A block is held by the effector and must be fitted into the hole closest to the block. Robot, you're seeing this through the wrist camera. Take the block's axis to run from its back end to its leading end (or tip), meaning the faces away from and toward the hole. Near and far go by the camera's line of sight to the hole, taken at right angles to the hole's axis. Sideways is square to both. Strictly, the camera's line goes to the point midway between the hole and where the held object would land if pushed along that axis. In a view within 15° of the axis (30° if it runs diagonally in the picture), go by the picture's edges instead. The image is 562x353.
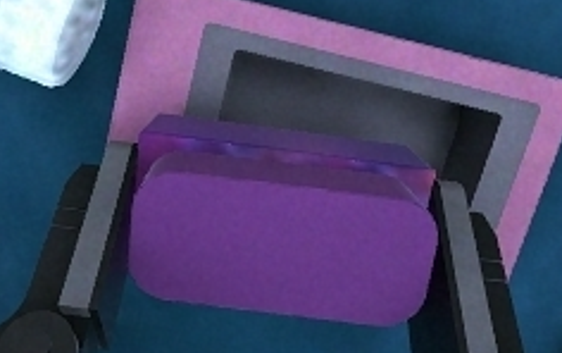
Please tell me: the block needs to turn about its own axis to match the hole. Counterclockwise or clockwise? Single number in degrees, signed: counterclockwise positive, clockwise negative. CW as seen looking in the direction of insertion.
-6.3
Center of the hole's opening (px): [349, 152]
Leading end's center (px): [273, 188]
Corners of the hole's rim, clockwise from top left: [235, 48], [503, 114], [455, 249], [200, 189]
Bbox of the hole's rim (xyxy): [200, 48, 503, 249]
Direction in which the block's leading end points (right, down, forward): [0.02, -0.21, 0.98]
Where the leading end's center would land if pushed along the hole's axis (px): [272, 184]
